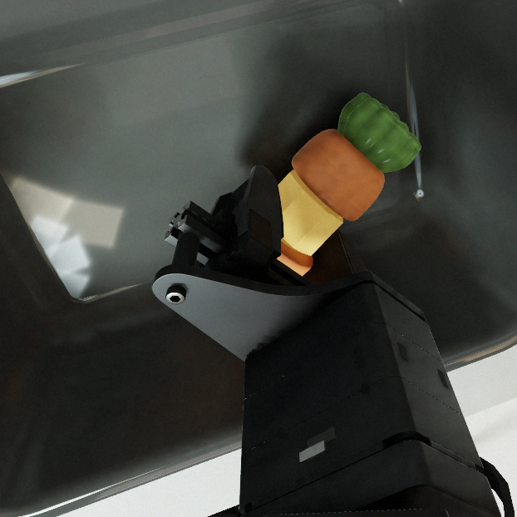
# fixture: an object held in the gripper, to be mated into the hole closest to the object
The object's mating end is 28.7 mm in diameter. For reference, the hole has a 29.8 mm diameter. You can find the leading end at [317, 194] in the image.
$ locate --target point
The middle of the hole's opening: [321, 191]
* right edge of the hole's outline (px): [348, 217]
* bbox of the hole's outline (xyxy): [293, 166, 347, 218]
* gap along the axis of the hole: 0.002 m
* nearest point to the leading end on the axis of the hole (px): [318, 194]
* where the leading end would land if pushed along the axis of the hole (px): [320, 191]

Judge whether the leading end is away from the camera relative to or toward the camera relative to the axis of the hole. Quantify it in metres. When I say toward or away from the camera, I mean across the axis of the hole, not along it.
Can't tell exactly from this view: probably between 0.006 m toward and 0.005 m away. I'd look again from closer, or from another side.
